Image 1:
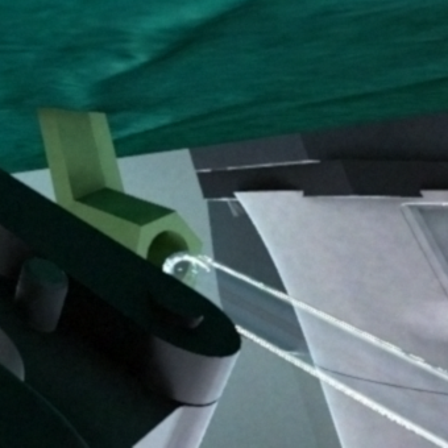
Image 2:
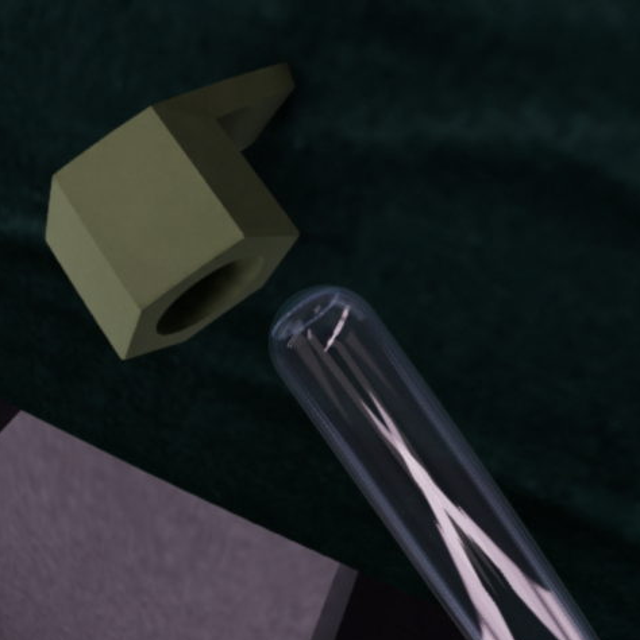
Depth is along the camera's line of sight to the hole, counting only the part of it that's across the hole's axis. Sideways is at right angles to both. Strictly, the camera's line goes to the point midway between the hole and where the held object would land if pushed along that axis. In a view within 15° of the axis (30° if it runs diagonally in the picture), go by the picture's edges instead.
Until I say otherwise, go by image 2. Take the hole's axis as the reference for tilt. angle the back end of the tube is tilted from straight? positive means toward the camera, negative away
+5°
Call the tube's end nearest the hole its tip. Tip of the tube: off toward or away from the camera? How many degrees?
Away, 5°
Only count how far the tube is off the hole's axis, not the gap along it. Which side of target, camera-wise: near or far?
Near.
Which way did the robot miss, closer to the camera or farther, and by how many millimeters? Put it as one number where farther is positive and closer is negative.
-7.0 mm
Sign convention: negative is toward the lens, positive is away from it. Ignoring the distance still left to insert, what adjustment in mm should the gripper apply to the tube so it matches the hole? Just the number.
7.0
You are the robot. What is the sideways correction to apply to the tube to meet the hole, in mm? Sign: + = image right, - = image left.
-11.7 mm
